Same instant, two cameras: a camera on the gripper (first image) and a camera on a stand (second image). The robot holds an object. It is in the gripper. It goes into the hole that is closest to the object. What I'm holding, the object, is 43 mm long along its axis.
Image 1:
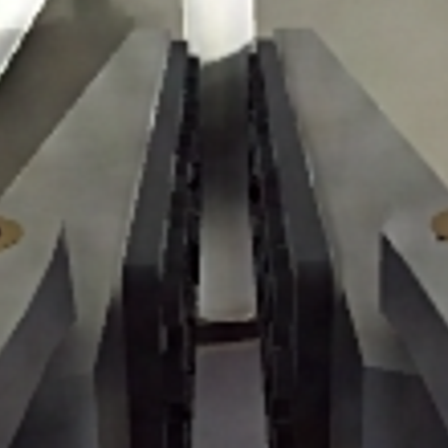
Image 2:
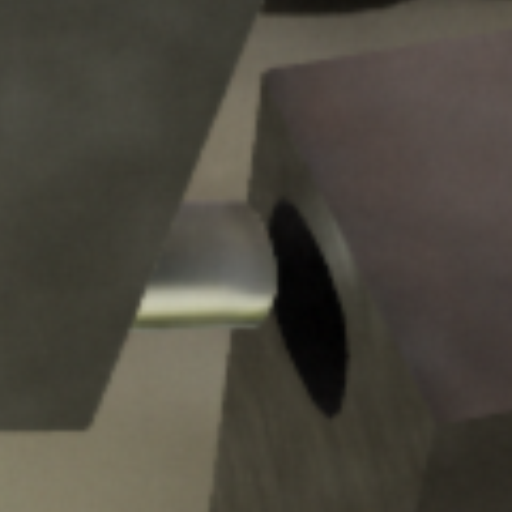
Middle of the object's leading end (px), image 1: (228,312)
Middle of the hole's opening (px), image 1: (226,332)
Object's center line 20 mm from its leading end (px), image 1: (223,150)
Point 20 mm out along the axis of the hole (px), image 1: (211,172)
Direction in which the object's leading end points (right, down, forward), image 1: [0.04, 0.94, 0.34]
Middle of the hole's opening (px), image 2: (305,306)
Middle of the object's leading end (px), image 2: (256,262)
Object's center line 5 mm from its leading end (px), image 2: (175,265)
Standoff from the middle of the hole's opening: 3 mm
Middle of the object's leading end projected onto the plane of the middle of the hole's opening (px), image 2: (310,252)
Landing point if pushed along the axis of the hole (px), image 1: (231,339)

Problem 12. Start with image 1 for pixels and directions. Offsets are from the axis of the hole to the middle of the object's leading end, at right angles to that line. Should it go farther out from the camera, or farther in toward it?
Farther out from the camera, 4 mm.

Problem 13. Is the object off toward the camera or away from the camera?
toward the camera

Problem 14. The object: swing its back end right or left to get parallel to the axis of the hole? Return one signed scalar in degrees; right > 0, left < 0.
-3

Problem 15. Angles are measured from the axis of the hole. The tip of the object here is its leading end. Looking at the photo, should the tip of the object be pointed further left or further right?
It should be pointed further right.

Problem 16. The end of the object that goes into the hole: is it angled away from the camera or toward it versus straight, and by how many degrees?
Away from the camera, 8°

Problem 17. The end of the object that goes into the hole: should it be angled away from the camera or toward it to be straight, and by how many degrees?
Toward the camera, 8°

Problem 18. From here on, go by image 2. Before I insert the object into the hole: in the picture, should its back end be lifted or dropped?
Dropped

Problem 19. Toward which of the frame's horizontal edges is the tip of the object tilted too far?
Toward the bottom edge
